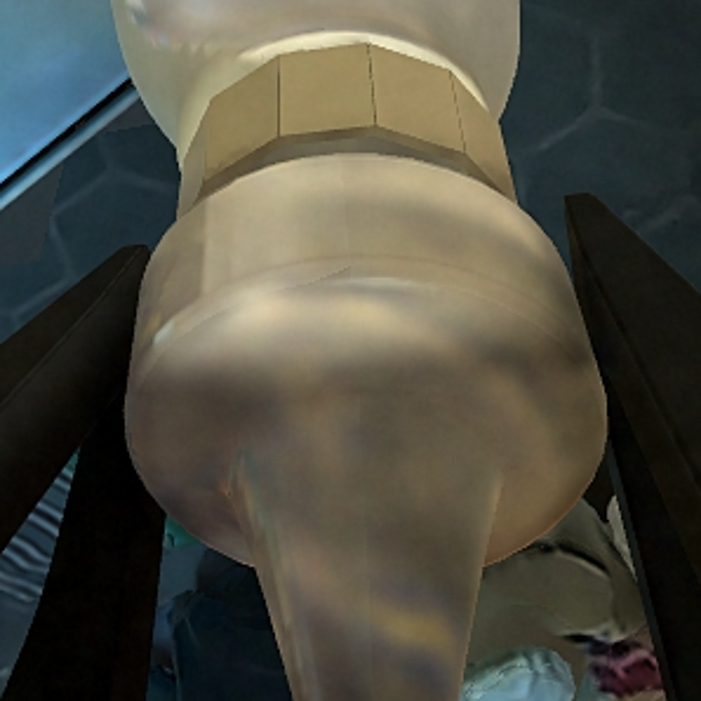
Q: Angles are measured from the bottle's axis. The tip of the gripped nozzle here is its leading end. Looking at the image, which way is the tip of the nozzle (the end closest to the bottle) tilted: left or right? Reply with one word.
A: right
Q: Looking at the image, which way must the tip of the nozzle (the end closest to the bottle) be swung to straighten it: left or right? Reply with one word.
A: left
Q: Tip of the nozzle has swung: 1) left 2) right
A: 2
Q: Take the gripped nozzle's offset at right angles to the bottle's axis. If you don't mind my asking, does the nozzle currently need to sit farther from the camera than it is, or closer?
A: farther
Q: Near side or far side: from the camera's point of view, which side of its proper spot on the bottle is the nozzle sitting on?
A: Near side
